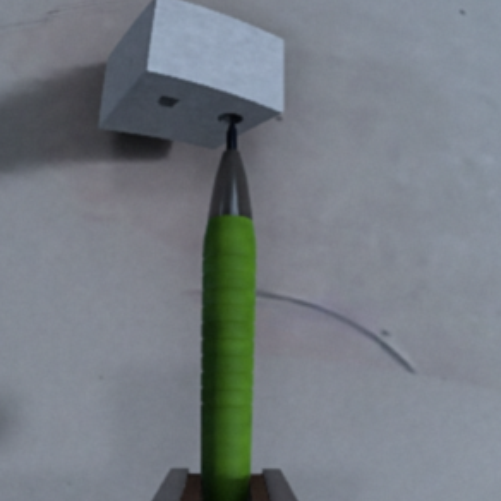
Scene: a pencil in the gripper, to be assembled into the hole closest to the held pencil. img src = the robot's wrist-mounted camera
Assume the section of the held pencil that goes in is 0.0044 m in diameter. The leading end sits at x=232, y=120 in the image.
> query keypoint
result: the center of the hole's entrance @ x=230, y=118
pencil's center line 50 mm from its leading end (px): x=226, y=362
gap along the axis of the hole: 2.8 mm
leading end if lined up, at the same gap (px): x=229, y=129
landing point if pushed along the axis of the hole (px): x=232, y=109

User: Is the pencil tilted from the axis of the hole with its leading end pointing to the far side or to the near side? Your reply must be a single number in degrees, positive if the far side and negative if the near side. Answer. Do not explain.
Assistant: +1

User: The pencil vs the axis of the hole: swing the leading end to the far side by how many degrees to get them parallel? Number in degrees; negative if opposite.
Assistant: -1

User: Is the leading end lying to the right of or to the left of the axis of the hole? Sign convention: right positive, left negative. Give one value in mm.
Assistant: +0.4

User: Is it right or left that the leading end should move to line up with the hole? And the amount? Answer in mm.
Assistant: left, 0.4 mm

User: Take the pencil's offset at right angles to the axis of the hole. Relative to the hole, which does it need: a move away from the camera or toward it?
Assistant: away

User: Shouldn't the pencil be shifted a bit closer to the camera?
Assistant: No
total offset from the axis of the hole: 4.0 mm
